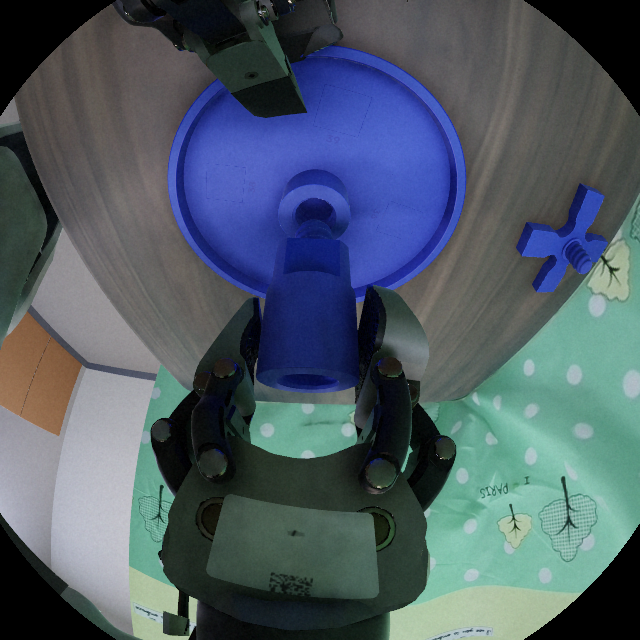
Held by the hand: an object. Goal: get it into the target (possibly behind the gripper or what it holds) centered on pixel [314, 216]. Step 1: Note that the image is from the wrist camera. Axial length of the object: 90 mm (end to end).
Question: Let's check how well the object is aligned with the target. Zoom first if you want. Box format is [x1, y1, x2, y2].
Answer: [190, 180, 400, 390]
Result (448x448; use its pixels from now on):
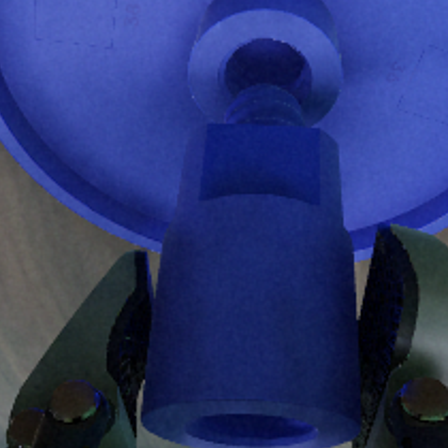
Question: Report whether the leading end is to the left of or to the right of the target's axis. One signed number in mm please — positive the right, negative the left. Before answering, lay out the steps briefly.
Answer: Leading end at (264, 105), target at (265, 78)
Gap along the axis ≈ 5.2 mm
Pushed straight in, it lands at (265, 95)
Its miss has a component of 1.3 px to the right
Scale that way ≈ 3.55 px/mm
Offset = 1.3 / 3.55 = 0.4 mm
=> 0.4
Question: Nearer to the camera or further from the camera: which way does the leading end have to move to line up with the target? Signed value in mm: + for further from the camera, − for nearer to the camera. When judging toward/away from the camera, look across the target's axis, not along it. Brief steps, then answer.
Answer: Leading end at (264, 105), target at (265, 78)
Gap along the axis ≈ 5.2 mm
Pushed straight in, it lands at (265, 95)
Its miss has a component of 17.7 px further from the camera
Scale that way ≈ 2.96 px/mm
Offset = 17.7 / 2.96 = 6.0 mm
=> -6.0
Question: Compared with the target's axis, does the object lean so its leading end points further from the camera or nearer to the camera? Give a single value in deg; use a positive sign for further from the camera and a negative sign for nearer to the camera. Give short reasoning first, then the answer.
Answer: If it were straight, the object would be seen about 33° from end-on
It's seen about 42° from end-on
Its rear end leans 42 - 33 = 9° further from the camera, so its leading end points nearer to the camera
=> -9
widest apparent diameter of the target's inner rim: 93 px
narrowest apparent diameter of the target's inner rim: 77 px
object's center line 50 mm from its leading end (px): (257, 256)
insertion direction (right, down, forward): [0.02, -0.80, 0.60]
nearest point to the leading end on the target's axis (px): (264, 87)
